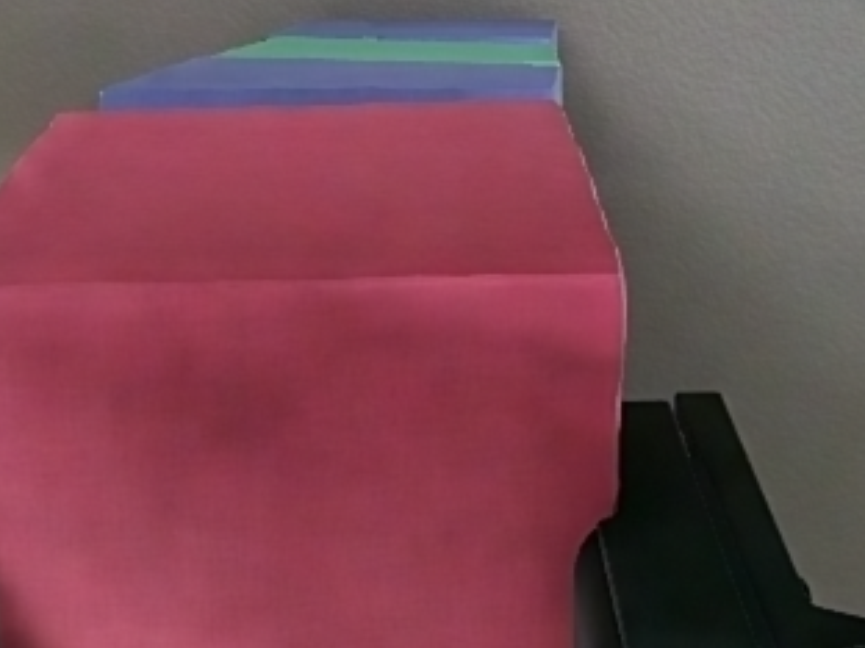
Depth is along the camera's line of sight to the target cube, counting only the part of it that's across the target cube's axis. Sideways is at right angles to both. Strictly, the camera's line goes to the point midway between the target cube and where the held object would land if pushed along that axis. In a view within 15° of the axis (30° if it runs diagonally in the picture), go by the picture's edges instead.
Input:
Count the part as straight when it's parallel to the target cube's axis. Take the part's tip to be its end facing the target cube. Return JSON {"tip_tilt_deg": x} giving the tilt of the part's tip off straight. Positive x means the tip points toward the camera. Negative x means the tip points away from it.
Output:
{"tip_tilt_deg": 4.2}
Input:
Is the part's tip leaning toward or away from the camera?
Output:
It's leaning toward the camera.
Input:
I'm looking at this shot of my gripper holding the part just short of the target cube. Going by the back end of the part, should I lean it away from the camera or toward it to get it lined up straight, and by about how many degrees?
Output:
Toward the camera, 4.2°
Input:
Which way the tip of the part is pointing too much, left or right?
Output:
It points too much to the left.
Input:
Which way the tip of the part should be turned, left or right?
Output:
It should be turned to the right.
